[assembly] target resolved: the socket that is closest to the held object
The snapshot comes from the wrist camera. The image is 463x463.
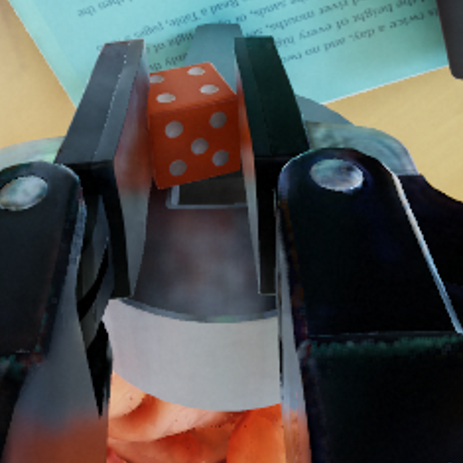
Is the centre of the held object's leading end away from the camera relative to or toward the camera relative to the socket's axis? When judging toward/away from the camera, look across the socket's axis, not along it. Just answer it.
away

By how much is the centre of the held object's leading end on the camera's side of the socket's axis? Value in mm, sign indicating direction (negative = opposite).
-2.8

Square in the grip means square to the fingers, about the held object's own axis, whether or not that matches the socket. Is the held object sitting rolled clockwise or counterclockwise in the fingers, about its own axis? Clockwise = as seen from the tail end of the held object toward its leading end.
counterclockwise

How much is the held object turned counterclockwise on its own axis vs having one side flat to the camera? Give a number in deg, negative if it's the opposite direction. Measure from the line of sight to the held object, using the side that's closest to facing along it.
13

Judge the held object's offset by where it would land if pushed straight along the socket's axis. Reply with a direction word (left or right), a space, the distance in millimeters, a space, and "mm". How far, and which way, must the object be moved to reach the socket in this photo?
right 5.3 mm

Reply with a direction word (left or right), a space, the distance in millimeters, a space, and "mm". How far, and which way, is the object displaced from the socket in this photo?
left 5.3 mm

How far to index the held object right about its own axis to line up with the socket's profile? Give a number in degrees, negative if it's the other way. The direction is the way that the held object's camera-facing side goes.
-19

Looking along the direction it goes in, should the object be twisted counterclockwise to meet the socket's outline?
No.

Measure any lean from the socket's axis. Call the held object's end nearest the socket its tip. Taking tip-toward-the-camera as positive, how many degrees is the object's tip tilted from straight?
5 degrees

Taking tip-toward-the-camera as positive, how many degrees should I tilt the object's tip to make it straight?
-5 degrees

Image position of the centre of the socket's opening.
x=219, y=171

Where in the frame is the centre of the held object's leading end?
x=188, y=158

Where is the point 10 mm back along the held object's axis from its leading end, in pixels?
x=184, y=109

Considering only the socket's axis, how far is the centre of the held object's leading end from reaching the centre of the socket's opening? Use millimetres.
1.0 mm

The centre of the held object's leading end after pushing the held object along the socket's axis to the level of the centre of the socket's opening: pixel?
x=189, y=162
